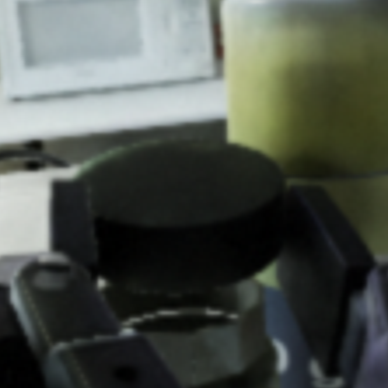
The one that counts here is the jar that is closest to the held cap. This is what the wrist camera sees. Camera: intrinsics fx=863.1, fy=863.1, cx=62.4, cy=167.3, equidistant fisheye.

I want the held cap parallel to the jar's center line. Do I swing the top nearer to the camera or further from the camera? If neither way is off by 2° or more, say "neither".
further
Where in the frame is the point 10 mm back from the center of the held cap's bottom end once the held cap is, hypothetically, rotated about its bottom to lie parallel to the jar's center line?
(175, 194)
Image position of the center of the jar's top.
(176, 296)
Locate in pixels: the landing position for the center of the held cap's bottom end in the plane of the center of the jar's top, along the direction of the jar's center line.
(183, 292)
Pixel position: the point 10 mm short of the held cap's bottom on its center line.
(177, 196)
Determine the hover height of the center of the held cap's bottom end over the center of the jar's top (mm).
12.0 mm
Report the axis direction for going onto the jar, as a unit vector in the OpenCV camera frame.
[0.11, 0.96, 0.25]
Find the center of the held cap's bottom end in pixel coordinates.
(179, 240)
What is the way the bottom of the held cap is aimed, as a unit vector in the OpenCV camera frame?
[0.11, 0.91, 0.40]
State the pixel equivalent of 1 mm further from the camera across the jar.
1.9
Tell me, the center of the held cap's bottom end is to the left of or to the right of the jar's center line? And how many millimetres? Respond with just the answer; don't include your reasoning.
right, 1.5 mm
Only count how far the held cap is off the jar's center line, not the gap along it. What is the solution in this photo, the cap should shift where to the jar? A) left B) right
A
